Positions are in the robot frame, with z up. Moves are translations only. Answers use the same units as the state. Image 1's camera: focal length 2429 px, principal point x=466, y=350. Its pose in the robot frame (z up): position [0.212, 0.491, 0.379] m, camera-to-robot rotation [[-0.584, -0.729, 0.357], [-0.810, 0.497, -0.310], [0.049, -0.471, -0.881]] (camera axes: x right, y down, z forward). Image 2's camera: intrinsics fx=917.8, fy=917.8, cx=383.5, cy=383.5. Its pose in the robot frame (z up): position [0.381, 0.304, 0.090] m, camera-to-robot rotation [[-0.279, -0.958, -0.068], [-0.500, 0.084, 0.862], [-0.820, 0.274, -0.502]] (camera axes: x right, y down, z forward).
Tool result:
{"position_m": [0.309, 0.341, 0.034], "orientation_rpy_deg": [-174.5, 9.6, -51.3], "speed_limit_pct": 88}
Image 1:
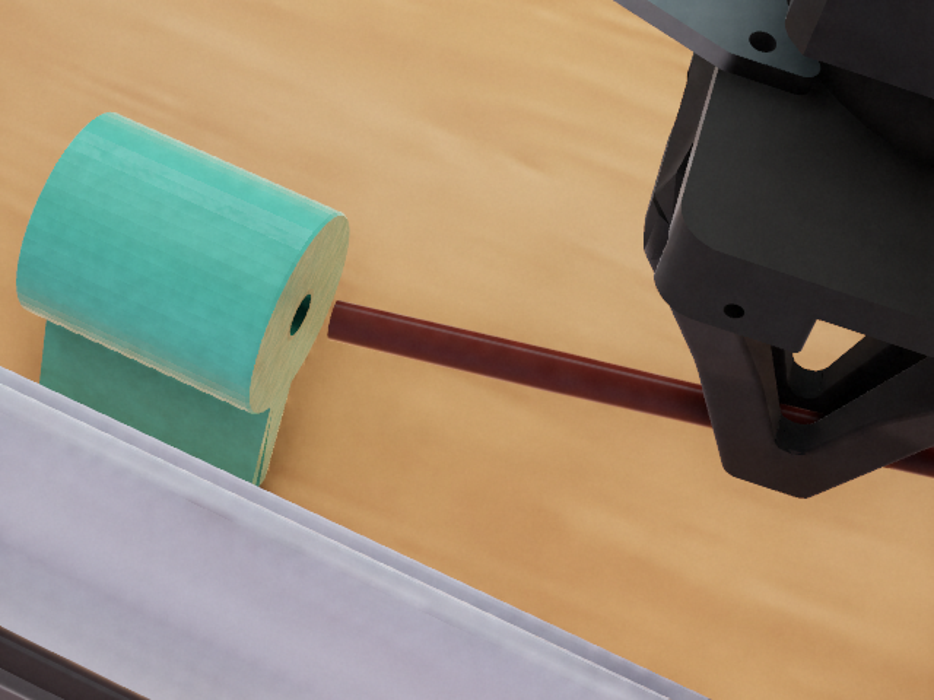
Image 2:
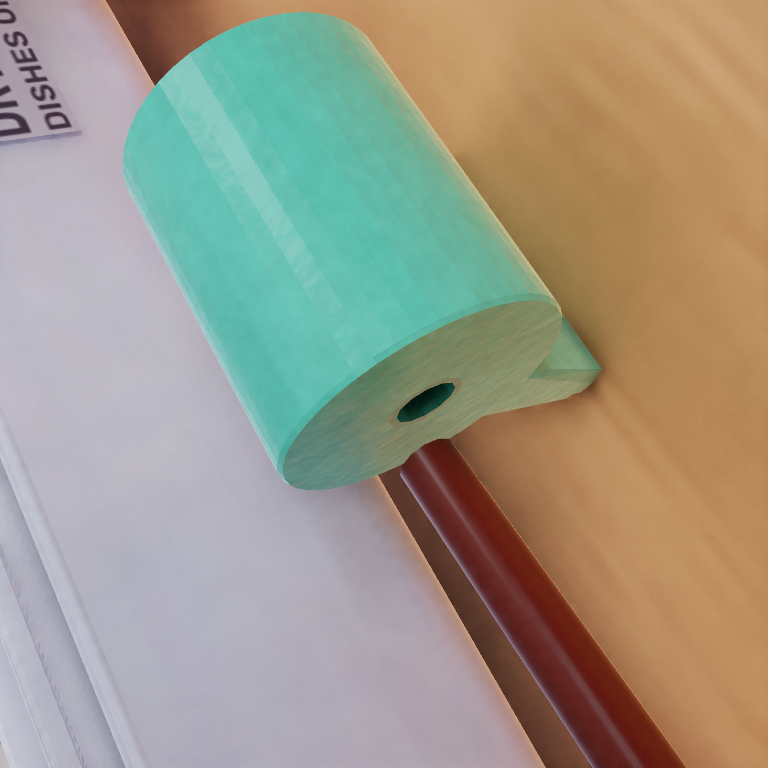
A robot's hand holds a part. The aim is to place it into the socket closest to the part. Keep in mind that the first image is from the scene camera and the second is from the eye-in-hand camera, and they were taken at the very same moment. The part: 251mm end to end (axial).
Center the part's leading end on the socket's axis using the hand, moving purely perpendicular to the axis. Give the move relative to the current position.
[0.000, 0.000, -0.004]
